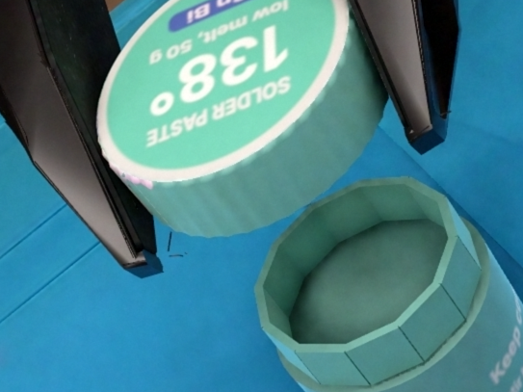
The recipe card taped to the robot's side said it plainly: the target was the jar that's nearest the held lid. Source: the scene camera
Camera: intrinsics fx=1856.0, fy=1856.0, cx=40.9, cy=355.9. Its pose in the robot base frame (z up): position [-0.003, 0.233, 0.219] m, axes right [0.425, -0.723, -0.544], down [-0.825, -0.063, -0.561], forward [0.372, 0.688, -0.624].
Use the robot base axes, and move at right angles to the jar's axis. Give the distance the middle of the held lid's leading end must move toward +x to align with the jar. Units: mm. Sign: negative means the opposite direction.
0.6
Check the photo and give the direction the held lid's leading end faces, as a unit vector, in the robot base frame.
[0.03, 0.02, -1.00]
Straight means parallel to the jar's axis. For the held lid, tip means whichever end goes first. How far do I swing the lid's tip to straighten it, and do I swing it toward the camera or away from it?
2°, toward the camera
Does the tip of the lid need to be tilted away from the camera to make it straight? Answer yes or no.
no
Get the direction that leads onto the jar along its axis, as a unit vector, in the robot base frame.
[0.00, 0.00, -1.00]
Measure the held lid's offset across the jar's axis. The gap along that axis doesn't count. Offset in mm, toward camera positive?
2.4 mm
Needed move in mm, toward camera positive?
-2.4 mm
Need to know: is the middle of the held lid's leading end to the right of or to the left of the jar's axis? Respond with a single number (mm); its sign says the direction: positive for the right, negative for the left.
1.3
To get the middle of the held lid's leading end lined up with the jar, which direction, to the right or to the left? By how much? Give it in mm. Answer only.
Left, 1.3 mm
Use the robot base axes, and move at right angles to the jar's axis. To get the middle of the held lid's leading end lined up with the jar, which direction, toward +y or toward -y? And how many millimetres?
+y, 2.7 mm
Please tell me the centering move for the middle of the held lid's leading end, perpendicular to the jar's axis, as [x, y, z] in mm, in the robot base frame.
[0.6, 2.7, 0.0]
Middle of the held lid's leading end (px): [261, 122]
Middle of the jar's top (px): [352, 263]
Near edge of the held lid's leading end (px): [318, 199]
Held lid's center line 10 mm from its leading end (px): [225, 75]
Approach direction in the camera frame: [0.54, 0.56, 0.62]
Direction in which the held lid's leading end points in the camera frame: [0.54, 0.53, 0.65]
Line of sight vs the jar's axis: 47°
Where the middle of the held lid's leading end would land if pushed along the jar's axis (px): [367, 266]
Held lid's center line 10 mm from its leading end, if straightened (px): [225, 73]
